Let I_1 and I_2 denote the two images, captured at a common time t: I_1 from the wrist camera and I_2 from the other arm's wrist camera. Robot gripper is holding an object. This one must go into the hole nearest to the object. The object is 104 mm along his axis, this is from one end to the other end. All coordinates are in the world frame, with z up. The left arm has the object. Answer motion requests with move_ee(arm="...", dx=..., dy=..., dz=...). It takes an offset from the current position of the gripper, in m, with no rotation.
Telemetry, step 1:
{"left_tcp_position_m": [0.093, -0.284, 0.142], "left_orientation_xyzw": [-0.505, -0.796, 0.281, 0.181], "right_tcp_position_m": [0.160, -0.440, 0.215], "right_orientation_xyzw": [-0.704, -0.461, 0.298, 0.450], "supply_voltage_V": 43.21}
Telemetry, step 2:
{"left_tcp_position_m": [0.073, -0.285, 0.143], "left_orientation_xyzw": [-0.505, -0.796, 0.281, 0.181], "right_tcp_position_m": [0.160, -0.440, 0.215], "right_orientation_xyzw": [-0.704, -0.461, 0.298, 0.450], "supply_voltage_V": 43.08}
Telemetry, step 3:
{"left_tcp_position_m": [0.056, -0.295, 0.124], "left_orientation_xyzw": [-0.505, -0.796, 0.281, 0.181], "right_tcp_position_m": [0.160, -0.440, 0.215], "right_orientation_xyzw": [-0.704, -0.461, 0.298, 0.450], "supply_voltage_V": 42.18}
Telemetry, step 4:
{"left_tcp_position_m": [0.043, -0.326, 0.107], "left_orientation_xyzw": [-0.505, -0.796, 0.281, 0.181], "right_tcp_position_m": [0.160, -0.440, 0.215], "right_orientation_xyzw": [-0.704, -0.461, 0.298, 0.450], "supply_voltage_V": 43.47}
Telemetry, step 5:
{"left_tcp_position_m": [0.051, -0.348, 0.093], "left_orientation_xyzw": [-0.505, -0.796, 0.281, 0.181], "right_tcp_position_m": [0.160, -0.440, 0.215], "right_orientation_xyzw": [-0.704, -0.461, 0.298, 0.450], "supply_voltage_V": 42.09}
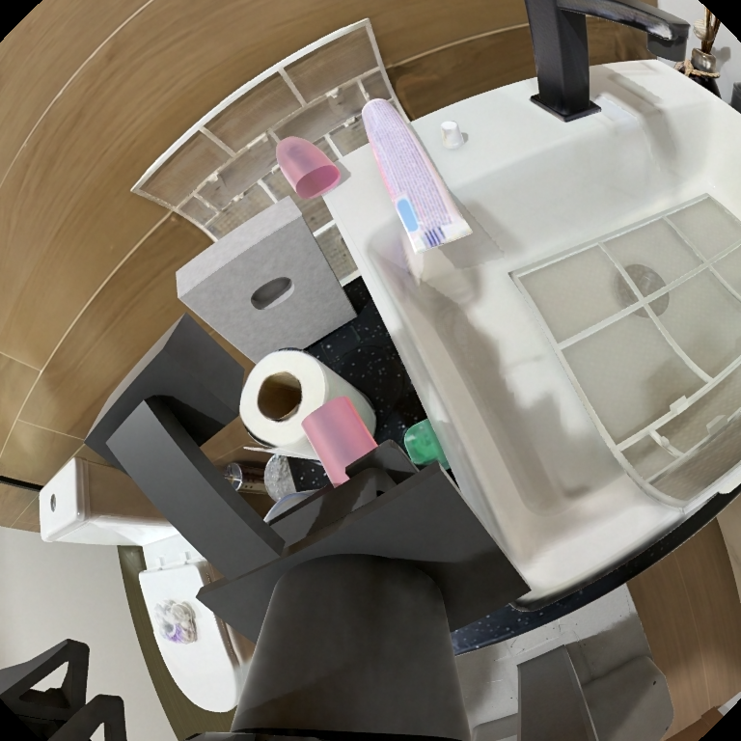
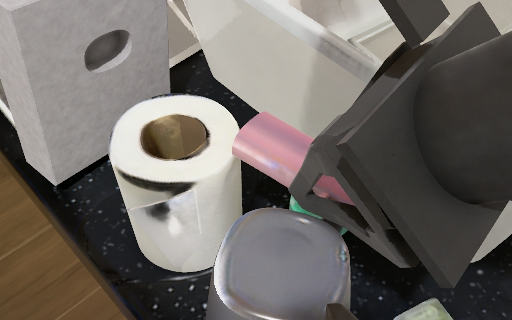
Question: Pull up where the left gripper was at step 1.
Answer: [0.093, -0.284, 0.142]
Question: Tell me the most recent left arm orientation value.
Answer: [-0.505, -0.796, 0.281, 0.181]
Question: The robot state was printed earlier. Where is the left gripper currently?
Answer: [0.051, -0.348, 0.093]
